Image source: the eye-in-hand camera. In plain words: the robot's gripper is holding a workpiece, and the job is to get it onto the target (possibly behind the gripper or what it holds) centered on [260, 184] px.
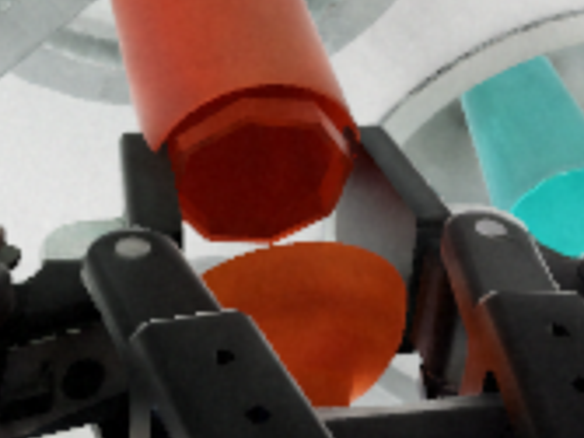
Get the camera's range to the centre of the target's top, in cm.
15.5 cm
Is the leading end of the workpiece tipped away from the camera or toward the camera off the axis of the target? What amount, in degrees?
toward, 1°
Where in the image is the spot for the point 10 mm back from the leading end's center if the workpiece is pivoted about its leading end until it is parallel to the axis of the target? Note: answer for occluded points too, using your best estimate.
[296, 375]
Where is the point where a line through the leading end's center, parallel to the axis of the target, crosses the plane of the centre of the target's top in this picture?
[263, 201]
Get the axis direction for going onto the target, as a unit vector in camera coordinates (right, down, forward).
[0.00, -0.72, 0.70]
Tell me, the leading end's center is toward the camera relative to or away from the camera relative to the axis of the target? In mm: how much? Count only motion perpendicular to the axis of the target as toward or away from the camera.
away, 4 mm
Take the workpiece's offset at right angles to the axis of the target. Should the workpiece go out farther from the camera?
No
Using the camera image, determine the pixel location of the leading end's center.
[285, 316]
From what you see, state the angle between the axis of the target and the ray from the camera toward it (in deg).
48°
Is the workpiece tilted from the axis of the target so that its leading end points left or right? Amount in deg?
right, 1°
